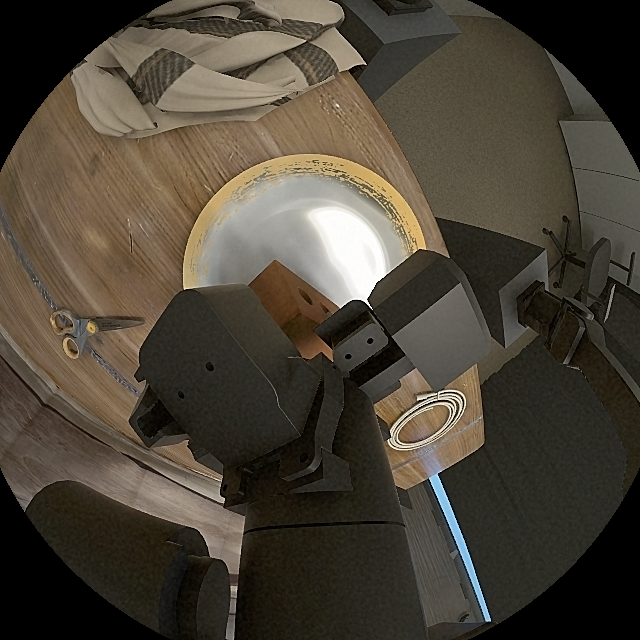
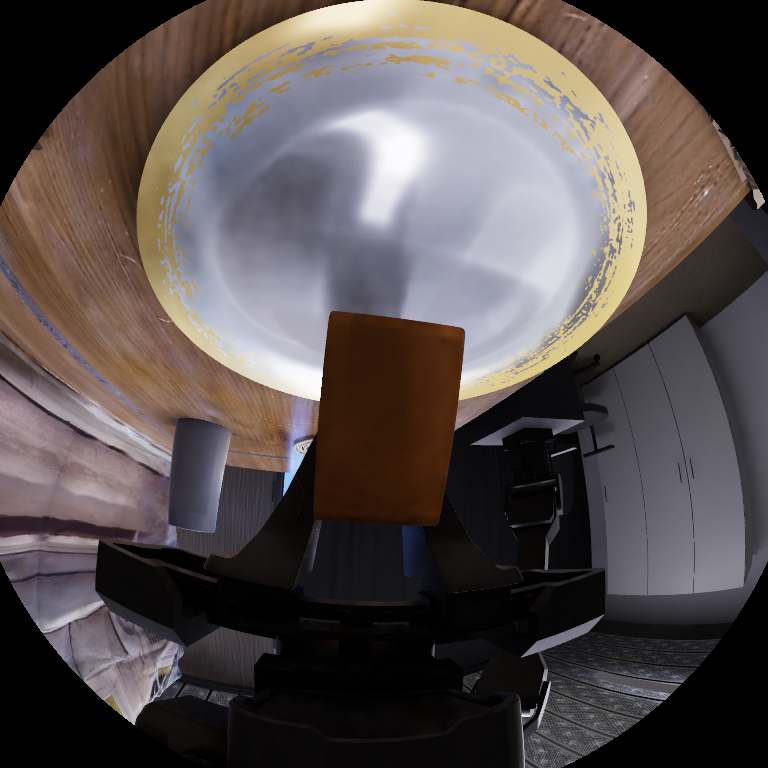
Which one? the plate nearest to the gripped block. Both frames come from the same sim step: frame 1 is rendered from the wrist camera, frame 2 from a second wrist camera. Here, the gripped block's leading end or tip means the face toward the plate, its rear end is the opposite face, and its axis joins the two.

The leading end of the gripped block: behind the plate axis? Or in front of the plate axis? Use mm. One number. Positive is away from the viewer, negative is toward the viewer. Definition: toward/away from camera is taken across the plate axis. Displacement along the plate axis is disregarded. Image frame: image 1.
-5
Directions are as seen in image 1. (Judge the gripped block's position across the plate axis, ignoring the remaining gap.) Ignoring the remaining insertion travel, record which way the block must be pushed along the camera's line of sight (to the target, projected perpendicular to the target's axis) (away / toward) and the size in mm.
Away, 5 mm
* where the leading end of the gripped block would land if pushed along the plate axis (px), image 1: [296, 288]
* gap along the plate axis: 26 mm
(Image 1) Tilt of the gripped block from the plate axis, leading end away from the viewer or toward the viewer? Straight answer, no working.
toward
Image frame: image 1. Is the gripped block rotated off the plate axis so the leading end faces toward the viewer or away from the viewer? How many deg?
27 degrees toward
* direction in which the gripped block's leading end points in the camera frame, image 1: [-0.40, -0.74, 0.54]
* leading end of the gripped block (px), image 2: [381, 338]
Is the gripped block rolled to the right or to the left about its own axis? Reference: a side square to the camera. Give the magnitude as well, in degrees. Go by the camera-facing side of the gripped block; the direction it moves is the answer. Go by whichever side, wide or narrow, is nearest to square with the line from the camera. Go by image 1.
21 degrees left
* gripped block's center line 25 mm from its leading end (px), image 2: [374, 399]
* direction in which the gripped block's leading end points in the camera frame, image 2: [0.11, -0.99, -0.04]
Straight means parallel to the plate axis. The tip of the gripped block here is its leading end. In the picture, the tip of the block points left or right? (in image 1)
left
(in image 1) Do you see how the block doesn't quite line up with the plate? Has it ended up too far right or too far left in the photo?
It's ended up too far left.
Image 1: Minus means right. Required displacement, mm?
-13 mm
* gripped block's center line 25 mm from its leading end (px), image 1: [308, 319]
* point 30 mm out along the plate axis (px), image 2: [398, 361]
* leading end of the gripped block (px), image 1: [297, 298]
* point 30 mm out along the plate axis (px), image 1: [314, 301]
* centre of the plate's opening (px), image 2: [396, 309]
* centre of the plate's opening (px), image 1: [310, 289]
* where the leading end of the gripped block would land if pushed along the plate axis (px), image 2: [381, 292]
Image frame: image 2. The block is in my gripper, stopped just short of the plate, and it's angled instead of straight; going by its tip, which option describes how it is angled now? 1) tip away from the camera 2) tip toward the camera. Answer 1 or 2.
2
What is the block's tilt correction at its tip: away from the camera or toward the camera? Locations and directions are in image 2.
The tip needs 28° away from the camera.
